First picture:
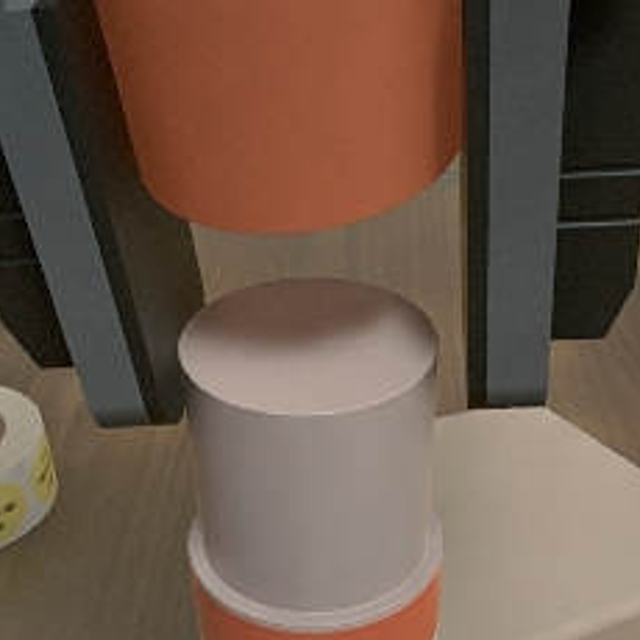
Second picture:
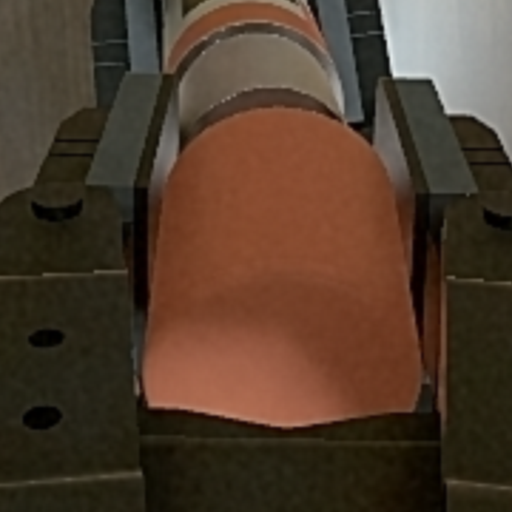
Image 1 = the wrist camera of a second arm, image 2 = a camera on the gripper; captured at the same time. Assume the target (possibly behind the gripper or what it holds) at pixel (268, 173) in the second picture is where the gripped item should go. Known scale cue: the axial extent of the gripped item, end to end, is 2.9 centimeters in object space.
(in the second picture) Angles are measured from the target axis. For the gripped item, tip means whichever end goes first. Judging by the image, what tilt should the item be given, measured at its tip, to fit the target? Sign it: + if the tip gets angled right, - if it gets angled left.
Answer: -6°
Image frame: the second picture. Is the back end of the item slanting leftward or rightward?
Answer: It slants leftward.
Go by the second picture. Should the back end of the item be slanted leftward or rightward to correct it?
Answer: It should be slanted rightward.
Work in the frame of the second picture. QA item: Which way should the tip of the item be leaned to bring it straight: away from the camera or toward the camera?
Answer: The tip should be leaned 8° away from the camera.
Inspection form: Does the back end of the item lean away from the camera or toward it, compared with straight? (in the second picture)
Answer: The back end leans 8° away from the camera.
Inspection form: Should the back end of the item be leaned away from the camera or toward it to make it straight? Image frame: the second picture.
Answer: The back end should be leaned 8° toward the camera.
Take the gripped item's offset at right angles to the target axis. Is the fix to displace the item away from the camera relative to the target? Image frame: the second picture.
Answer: Yes
